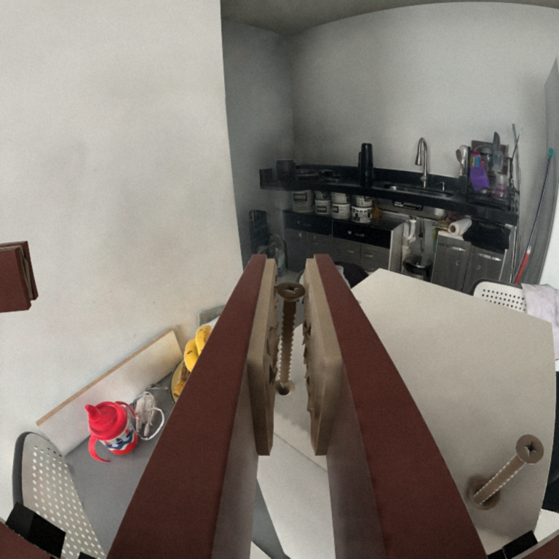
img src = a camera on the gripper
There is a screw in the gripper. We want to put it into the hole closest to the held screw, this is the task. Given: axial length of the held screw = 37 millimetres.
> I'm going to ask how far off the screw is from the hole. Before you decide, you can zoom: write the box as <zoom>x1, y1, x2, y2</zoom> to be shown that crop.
<zoom>220, 300, 360, 440</zoom>
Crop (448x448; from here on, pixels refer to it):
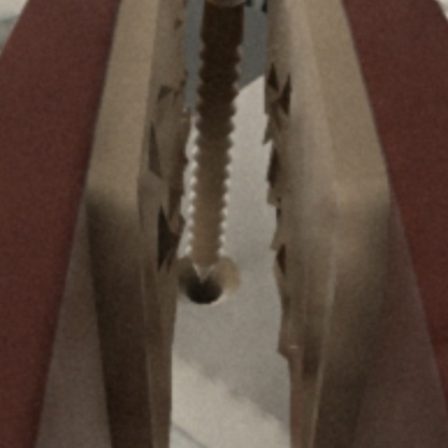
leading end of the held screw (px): (202, 284)
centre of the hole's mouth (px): (203, 278)
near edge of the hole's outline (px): (205, 302)
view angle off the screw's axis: 40°
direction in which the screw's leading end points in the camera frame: [-0.04, 0.88, 0.46]
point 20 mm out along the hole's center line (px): (190, 126)
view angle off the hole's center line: 42°
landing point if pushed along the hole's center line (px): (202, 291)
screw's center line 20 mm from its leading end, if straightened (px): (189, 128)
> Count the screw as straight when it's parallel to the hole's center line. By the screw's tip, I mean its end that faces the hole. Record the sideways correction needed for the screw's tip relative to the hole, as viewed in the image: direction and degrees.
Right, 6°
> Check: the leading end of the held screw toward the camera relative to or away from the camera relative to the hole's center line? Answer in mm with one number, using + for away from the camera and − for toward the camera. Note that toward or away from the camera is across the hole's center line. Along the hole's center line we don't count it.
-2
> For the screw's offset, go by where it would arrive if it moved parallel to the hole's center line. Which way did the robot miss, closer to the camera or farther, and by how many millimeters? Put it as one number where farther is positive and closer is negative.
-2 mm
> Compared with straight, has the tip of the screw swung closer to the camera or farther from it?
farther
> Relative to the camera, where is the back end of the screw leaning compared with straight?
Toward the camera
